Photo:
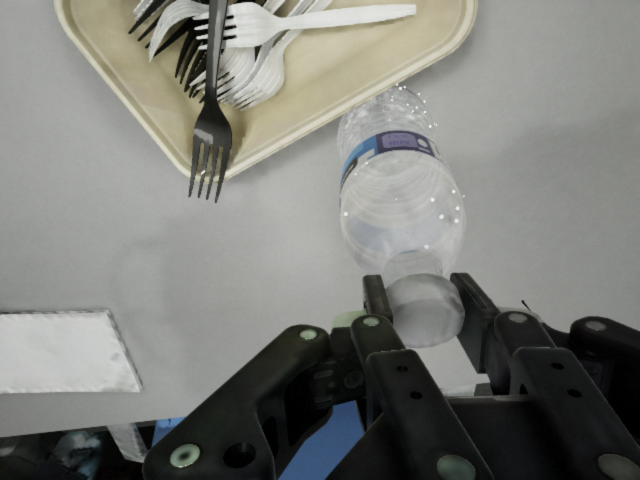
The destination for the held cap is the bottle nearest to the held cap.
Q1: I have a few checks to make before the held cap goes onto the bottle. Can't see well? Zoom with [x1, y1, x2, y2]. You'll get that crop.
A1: [360, 240, 490, 370]
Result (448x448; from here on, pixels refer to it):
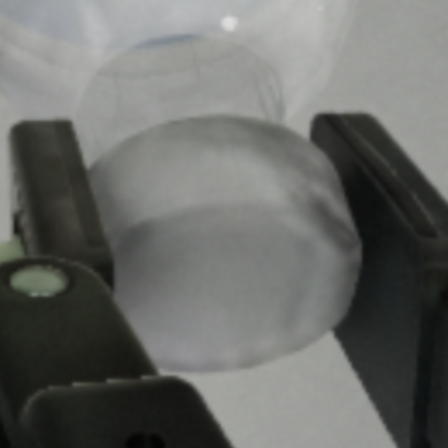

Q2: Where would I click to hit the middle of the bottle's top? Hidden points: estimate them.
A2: (190, 166)

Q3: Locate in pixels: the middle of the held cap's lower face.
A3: (200, 205)

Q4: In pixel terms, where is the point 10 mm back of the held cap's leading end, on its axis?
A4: (217, 278)

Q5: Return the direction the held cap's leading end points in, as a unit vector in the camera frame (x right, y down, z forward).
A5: [0.00, -0.65, 0.76]

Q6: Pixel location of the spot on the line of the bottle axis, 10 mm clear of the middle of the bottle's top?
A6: (202, 225)

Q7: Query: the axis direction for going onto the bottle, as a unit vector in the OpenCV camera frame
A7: [0.06, -0.55, 0.83]

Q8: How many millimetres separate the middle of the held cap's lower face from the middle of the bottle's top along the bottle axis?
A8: 9.1 mm

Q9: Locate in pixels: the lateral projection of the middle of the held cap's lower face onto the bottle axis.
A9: (201, 219)

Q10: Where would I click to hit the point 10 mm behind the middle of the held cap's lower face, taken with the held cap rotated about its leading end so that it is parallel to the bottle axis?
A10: (213, 270)

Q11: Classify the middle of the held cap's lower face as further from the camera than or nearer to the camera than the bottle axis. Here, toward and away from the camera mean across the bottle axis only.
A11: nearer

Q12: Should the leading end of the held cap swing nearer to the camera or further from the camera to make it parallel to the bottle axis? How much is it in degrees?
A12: 7° further

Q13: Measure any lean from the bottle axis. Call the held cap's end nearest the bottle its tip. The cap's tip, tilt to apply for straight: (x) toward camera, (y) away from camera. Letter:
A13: y
